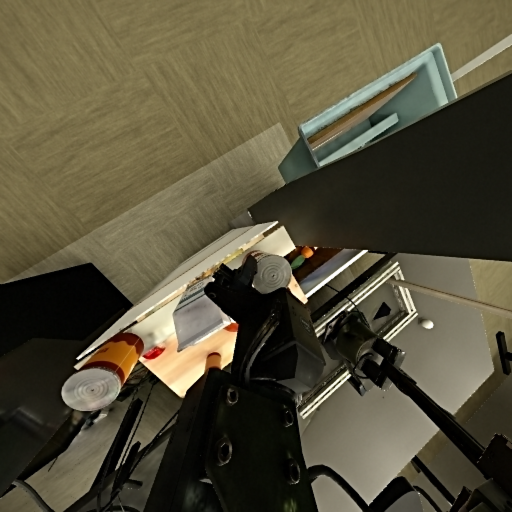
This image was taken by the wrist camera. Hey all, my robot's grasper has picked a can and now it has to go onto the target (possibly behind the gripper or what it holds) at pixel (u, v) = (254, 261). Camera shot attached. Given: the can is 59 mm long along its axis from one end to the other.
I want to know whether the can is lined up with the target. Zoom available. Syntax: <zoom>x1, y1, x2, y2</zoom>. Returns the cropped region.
<zoom>180, 190, 330, 340</zoom>
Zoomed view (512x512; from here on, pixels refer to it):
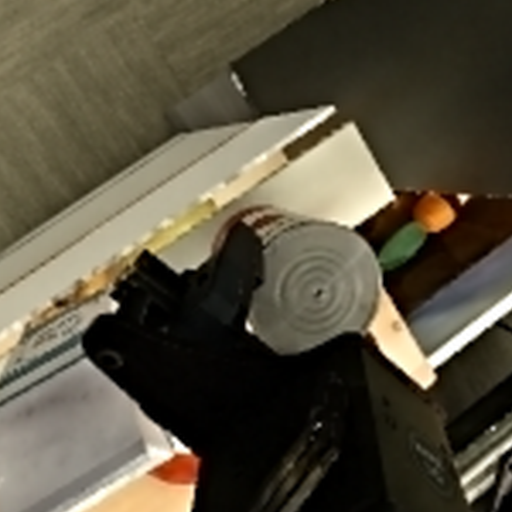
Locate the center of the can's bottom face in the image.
[261, 257]
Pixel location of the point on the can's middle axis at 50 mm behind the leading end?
[304, 286]
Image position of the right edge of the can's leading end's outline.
[311, 254]
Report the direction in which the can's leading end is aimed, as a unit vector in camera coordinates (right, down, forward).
[-0.26, -0.12, 0.96]
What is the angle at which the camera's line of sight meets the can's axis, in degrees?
19°
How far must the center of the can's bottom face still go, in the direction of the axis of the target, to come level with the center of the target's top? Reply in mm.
Hard to tell at this size: roughly 9 to 33 mm. A closer look would help.
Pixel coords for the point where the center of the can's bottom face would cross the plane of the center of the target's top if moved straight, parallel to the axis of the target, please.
[254, 251]
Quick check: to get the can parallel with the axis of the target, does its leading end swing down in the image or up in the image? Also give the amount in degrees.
up, 1°
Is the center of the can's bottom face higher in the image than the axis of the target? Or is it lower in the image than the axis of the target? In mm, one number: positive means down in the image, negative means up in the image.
+3
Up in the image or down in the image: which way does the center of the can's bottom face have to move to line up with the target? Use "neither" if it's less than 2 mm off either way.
up
